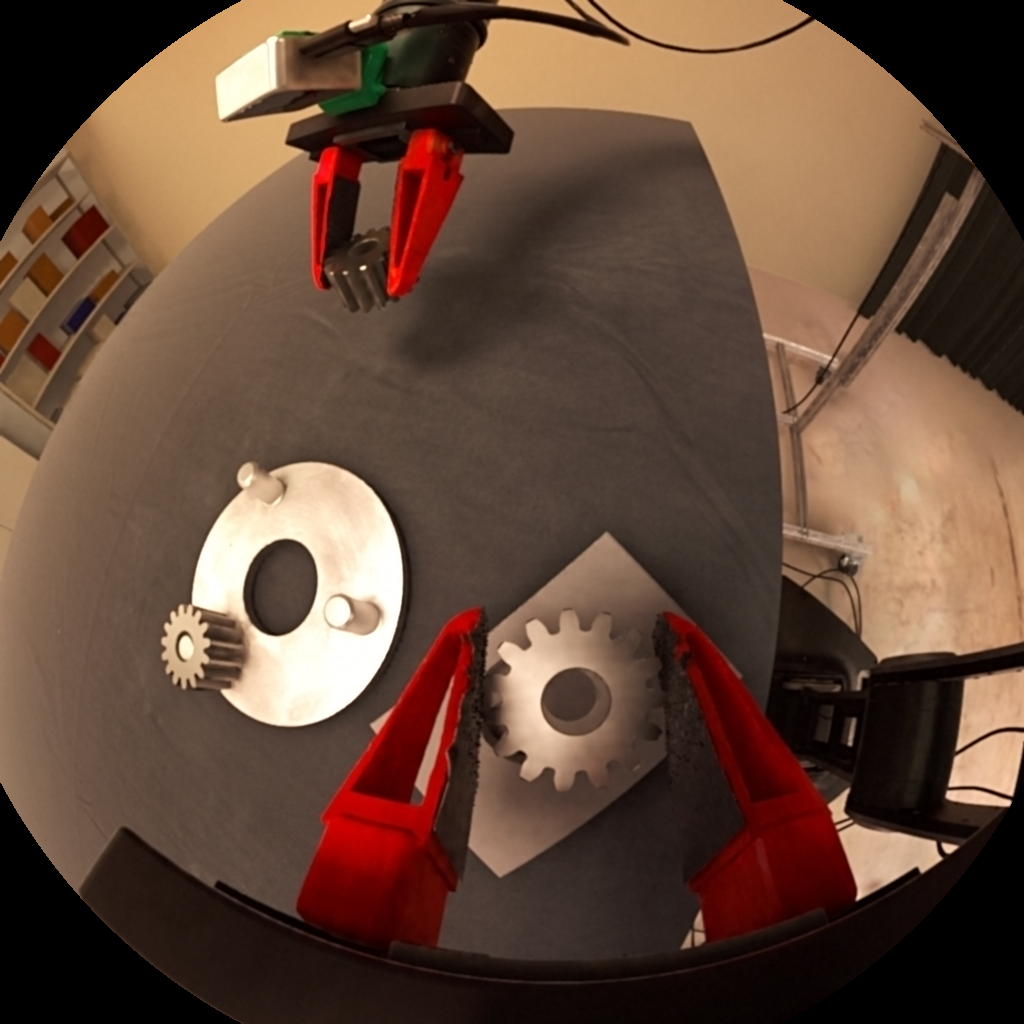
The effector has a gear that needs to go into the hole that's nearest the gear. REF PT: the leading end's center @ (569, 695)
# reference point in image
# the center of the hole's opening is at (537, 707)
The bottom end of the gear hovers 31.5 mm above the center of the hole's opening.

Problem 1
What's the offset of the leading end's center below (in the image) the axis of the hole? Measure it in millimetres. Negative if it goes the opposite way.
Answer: -6.9
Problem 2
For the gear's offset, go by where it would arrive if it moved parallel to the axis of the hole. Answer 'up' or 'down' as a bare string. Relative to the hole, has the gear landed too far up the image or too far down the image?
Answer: up
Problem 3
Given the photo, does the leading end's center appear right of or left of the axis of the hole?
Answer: Right
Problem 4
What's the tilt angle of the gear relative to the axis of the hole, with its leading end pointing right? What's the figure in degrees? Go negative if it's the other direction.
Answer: -0.8
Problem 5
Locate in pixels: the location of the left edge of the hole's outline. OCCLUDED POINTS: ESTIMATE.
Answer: (474, 706)
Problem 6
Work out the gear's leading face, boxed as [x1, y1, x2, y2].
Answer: [495, 622, 644, 766]
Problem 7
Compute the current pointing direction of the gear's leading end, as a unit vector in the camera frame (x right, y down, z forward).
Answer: [0.09, 0.39, 0.92]
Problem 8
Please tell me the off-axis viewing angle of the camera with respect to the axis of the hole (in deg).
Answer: 6.6°
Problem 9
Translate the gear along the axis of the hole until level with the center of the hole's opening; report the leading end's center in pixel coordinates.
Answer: (566, 688)
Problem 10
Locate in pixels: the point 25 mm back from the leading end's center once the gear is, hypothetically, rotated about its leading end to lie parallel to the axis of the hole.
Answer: (574, 703)
